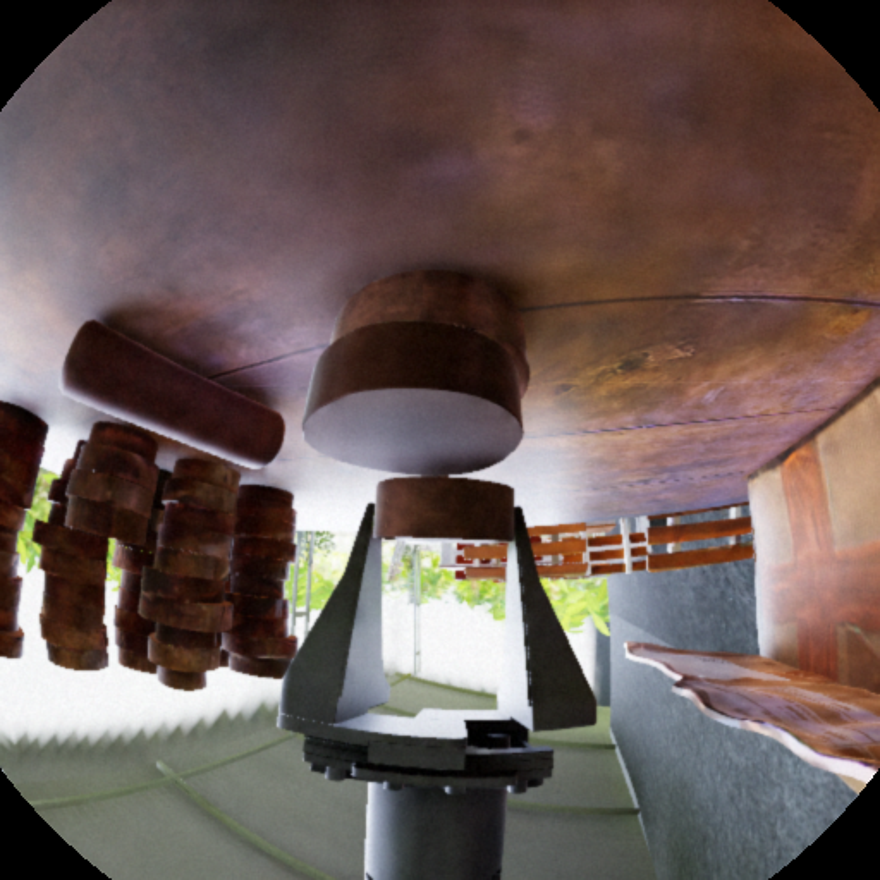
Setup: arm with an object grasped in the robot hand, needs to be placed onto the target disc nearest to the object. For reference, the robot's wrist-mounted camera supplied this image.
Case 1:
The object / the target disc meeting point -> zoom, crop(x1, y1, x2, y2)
crop(200, 200, 650, 650)
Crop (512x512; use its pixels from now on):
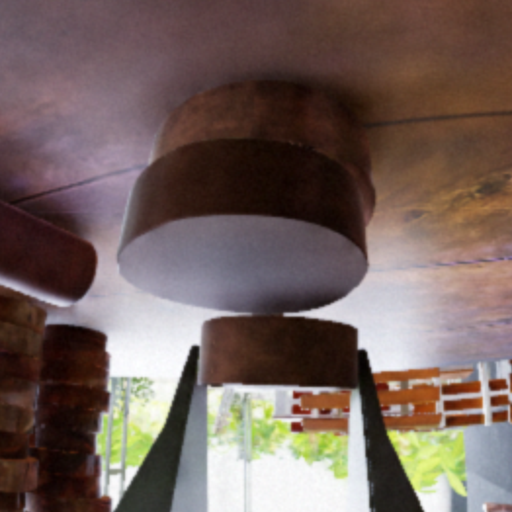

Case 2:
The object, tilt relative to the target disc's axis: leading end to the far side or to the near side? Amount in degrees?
near side, 5°

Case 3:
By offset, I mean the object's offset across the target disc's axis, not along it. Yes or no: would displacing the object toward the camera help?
Yes

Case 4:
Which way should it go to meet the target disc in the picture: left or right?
Left

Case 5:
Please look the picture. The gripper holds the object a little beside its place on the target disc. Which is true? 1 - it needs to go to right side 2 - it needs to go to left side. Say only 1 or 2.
2
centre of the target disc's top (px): (247, 278)
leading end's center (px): (278, 331)
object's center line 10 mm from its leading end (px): (277, 362)
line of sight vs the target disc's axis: 69°
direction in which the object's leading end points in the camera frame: [0.03, -0.96, 0.29]
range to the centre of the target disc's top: 10.9 cm
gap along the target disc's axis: 5 mm
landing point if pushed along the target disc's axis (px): (278, 316)
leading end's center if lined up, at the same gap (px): (246, 298)
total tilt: 5°
